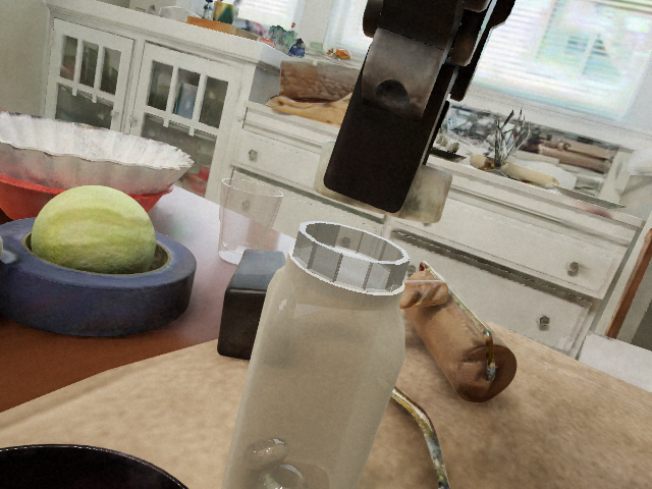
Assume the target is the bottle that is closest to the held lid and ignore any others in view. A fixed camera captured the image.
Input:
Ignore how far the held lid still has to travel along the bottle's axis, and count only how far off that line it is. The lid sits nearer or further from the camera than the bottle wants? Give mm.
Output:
Further, 6 mm.

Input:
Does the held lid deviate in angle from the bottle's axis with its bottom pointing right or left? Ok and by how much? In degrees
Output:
Right, 2 degrees

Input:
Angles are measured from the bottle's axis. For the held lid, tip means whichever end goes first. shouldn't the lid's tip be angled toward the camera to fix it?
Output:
no

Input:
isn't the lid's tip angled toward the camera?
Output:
yes

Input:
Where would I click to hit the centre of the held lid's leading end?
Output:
[374, 205]

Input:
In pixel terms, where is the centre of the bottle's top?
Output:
[354, 240]

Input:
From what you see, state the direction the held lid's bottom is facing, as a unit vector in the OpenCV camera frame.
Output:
[-0.24, 0.95, 0.19]

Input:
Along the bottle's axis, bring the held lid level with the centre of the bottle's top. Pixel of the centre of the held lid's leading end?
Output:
[364, 238]
